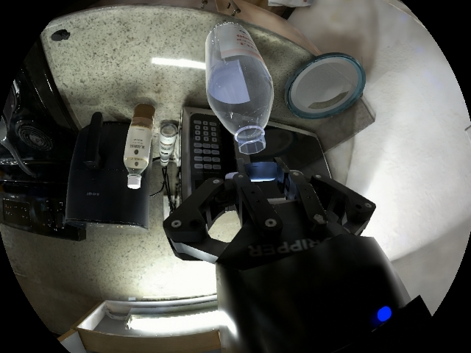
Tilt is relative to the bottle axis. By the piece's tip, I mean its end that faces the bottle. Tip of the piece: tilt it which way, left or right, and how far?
7.1° to the left

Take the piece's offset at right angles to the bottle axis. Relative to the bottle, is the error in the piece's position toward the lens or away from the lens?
Away from the lens

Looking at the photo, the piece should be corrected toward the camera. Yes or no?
Yes

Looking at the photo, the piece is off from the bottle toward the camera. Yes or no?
No

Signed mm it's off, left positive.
-4 mm

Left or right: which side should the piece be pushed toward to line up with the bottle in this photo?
left

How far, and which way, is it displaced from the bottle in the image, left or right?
4 mm right

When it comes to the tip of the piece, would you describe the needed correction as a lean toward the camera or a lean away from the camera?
Away
